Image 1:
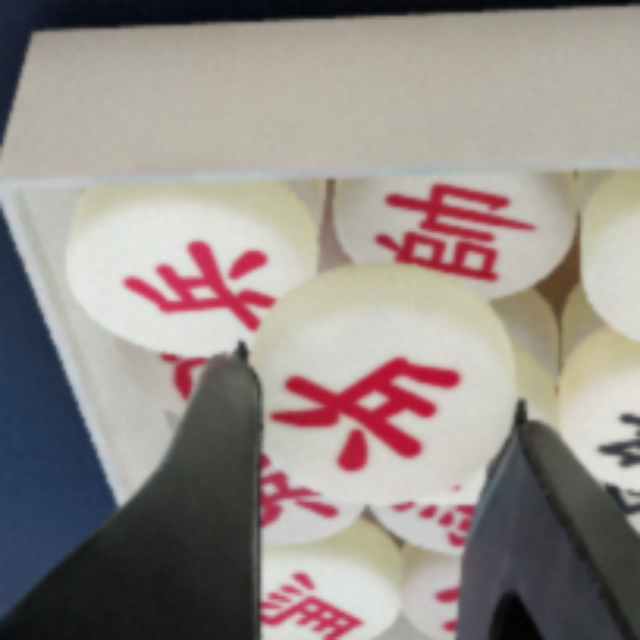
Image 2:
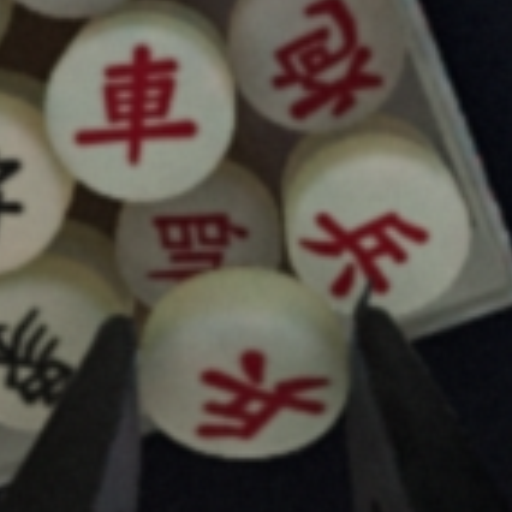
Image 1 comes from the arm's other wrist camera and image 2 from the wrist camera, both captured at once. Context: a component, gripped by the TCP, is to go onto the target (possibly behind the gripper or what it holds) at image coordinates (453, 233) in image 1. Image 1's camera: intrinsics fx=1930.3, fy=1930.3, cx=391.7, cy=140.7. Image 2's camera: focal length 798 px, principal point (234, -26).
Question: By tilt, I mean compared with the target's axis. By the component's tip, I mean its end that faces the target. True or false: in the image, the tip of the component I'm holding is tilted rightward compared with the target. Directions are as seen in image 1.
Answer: False
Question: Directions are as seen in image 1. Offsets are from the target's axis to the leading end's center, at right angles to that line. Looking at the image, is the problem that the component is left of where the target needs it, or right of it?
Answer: It's left of it.
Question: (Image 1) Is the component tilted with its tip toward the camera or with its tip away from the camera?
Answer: It's tilted 11° with its tip away from the camera.
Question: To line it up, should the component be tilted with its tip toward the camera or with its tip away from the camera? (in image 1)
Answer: Tilt it 11° with its tip toward the camera.
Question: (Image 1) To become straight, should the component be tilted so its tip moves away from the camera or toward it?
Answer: It should be tilted so its tip moves toward the camera.
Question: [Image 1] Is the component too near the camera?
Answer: Yes
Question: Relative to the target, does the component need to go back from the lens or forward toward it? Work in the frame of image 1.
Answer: Back from the lens, 2.1 mm.
